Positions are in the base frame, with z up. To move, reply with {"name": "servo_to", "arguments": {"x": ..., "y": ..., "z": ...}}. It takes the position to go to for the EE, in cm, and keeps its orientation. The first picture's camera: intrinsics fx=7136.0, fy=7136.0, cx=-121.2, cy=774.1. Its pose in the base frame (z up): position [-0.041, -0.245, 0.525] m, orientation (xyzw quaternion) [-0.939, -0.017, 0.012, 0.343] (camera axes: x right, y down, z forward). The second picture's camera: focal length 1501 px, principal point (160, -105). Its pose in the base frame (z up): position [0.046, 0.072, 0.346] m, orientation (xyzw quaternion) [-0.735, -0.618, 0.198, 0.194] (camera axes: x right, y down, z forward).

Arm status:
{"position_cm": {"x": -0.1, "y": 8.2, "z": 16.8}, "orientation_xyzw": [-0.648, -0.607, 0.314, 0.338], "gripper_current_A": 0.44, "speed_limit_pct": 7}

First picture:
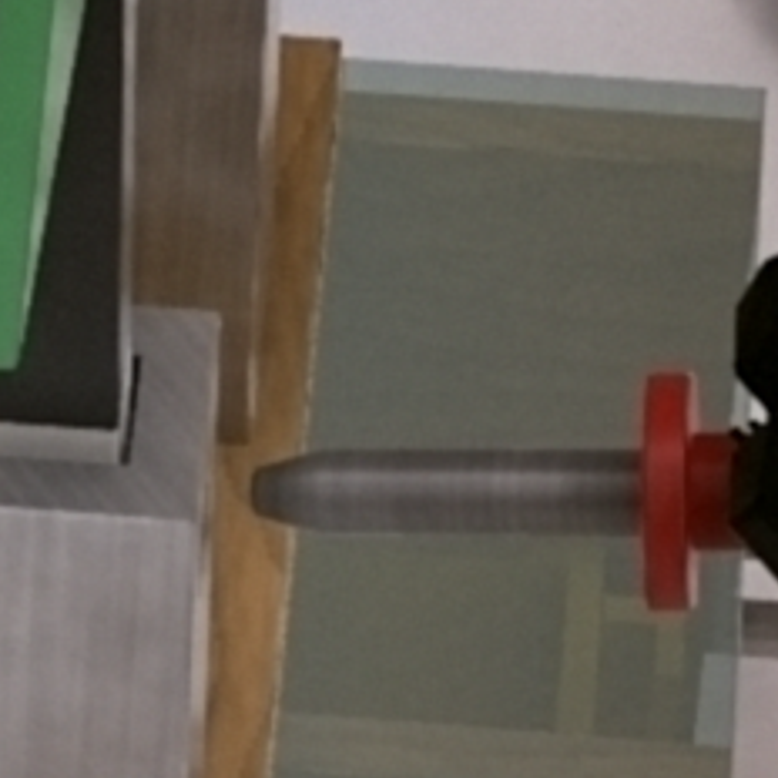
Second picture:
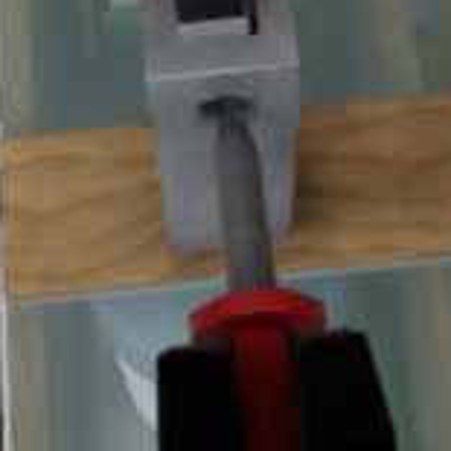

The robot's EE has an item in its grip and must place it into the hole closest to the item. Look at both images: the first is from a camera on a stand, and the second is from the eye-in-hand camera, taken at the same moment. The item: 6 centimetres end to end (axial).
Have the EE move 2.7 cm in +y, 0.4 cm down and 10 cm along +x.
{"name": "servo_to", "arguments": {"x": 9.9, "y": 10.9, "z": 16.4}}

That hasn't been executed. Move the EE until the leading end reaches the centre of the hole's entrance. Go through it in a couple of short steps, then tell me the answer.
Now at {"x": -0.1, "y": 8.2, "z": 16.8}
Move by {"x": -0.3, "y": 0.0, "z": -0.4}
x: -0.1 - 0.3 = -0.4
y: 8.2 + 0.0 = 8.2
z: 16.8 - 0.4 = 16.4
=> {"name": "servo_to", "arguments": {"x": -0.4, "y": 8.2, "z": 16.4}}

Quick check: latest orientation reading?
[-0.648, -0.607, 0.314, 0.338]
